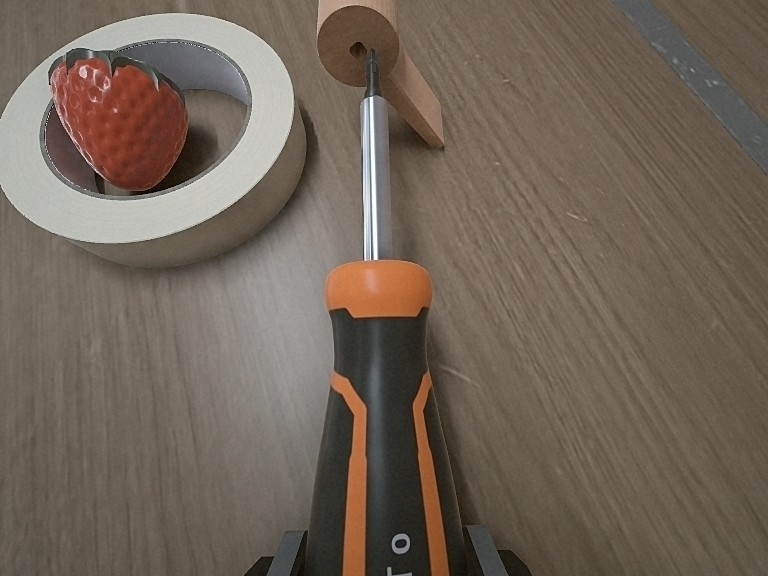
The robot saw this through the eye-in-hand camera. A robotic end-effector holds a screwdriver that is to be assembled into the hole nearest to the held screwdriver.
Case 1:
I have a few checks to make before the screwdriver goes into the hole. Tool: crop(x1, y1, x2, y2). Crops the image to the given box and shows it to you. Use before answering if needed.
crop(290, 0, 460, 170)
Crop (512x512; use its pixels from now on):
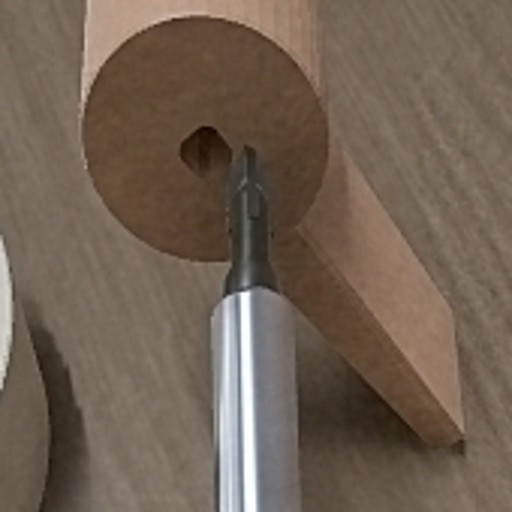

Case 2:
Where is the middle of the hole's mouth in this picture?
(205, 153)

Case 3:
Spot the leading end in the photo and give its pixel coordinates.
(248, 150)

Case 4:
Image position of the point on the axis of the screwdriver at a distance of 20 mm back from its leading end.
(252, 321)

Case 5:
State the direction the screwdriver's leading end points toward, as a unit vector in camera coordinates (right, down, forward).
[-0.03, -0.99, 0.15]

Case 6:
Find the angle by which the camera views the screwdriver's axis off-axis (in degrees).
45

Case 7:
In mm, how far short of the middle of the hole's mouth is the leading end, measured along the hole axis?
6.0 mm

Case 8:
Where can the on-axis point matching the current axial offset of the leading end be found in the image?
(205, 192)

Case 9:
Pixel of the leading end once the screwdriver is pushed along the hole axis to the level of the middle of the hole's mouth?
(247, 109)

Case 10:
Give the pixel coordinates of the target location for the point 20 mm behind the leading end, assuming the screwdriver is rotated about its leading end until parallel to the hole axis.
(250, 295)

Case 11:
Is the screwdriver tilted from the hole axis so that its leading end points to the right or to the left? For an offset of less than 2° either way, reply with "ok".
ok

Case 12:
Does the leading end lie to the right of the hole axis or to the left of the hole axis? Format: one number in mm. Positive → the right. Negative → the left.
4.6

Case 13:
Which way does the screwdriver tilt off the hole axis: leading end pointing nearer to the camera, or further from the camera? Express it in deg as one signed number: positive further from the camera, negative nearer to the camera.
-10

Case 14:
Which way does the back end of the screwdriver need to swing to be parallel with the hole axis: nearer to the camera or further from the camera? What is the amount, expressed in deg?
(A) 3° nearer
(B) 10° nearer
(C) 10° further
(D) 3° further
B

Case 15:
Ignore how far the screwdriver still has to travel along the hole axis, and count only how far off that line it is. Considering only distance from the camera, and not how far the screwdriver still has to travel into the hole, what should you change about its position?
Move it farther from the camera
